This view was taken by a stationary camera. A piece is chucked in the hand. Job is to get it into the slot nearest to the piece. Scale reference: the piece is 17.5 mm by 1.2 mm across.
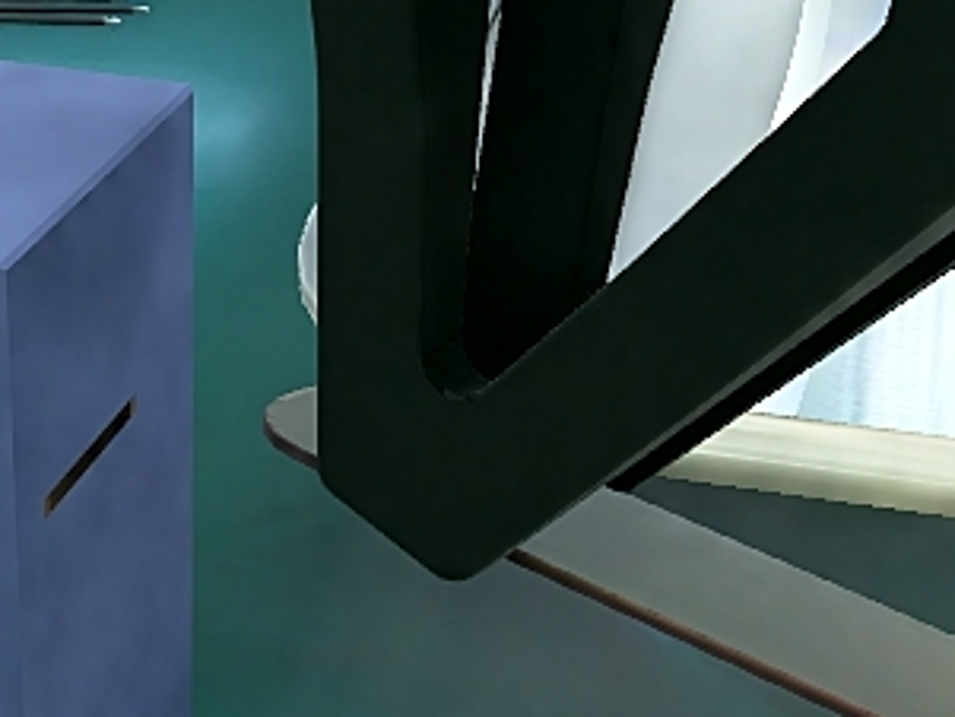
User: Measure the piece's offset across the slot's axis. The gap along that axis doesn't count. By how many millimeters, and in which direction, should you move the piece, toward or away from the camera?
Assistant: 2.4 mm away from the camera

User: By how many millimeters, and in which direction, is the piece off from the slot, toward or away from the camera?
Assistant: 2.4 mm toward the camera

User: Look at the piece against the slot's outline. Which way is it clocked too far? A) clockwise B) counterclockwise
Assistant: A

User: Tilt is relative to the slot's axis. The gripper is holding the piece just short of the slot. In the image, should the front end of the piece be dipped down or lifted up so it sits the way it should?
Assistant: down

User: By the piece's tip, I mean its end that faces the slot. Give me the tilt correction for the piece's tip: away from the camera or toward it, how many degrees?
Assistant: Toward the camera, 12°

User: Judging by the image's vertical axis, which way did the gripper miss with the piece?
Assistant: Up

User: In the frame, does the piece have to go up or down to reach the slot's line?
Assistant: It has to go down in the frame.

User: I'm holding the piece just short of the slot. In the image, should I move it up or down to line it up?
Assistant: down
